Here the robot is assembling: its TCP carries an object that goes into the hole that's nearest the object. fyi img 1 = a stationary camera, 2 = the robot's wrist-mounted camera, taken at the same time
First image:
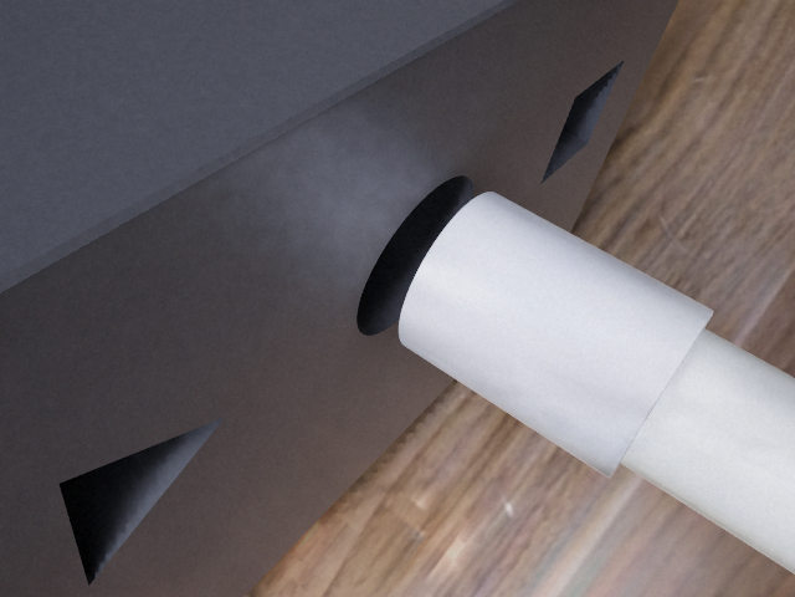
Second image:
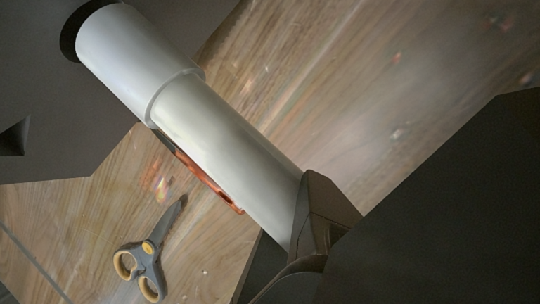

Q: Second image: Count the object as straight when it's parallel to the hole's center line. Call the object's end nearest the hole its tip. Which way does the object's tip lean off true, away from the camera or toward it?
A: Away
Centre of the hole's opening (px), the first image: (417, 258)
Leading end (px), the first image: (450, 270)
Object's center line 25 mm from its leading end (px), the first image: (564, 338)
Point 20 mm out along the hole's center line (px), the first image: (503, 316)
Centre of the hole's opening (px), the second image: (97, 31)
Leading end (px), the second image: (110, 36)
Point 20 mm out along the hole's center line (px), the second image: (127, 60)
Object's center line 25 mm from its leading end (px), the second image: (147, 71)
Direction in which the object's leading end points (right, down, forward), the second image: [-0.72, -0.66, 0.18]
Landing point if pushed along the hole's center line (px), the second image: (101, 27)
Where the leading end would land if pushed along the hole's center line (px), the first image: (425, 253)
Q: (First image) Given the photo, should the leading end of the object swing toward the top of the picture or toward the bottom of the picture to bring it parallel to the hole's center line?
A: Up
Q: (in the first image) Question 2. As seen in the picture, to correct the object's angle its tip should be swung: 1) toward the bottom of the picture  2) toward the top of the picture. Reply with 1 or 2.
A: 2
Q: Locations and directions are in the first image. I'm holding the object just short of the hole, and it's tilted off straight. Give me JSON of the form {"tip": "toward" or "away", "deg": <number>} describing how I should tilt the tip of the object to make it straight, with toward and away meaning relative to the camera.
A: {"tip": "toward", "deg": 2}
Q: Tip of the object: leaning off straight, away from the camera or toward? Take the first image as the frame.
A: Away
